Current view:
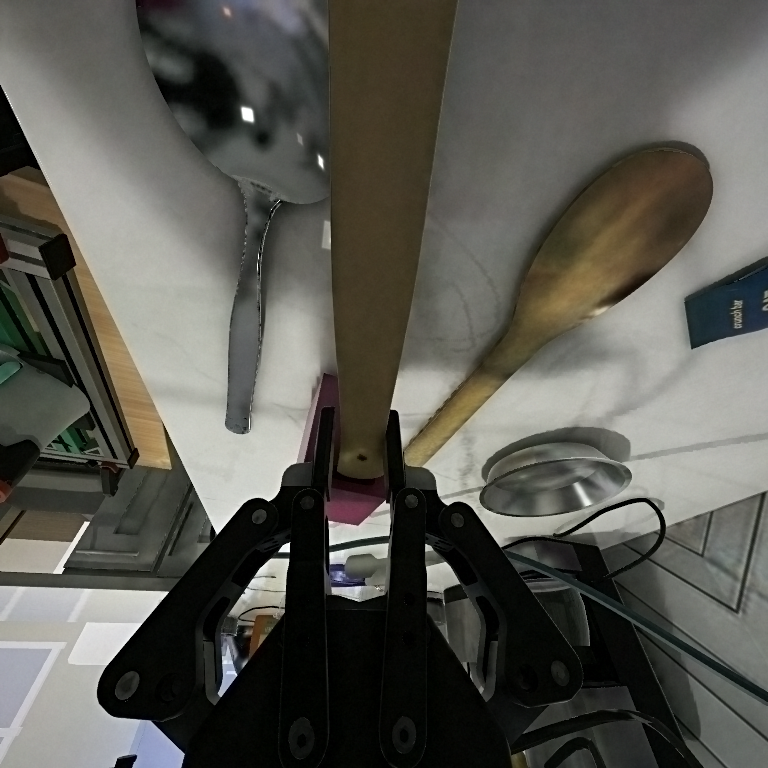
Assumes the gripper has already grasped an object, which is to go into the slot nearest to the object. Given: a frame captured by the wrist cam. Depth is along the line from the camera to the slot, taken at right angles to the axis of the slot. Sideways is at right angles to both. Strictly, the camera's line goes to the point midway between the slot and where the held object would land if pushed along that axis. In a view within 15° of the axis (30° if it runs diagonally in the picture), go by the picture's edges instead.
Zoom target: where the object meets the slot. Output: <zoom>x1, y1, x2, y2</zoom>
<zoom>270, 290, 520, 540</zoom>
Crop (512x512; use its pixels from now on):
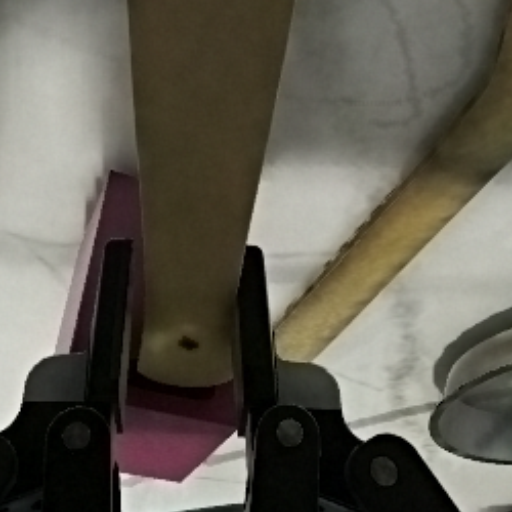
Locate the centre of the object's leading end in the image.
(185, 376)
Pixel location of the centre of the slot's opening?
(168, 378)
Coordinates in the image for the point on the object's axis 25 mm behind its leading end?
(188, 330)
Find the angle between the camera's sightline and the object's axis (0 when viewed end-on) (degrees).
24.8
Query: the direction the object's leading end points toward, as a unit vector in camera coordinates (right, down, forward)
[-0.09, 0.65, 0.75]
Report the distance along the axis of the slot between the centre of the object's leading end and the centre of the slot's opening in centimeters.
0.31 cm
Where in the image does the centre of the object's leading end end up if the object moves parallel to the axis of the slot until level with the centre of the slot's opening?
(181, 380)
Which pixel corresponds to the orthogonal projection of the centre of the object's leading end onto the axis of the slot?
(171, 373)
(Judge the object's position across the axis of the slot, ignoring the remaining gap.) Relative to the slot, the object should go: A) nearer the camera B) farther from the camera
A
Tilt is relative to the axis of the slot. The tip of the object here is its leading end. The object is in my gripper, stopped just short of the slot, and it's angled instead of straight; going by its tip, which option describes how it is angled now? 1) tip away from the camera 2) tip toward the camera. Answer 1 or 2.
1
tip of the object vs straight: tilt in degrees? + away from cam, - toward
+10.5°
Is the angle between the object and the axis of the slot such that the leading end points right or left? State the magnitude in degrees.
14.4° right
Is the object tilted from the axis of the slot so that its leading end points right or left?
Right
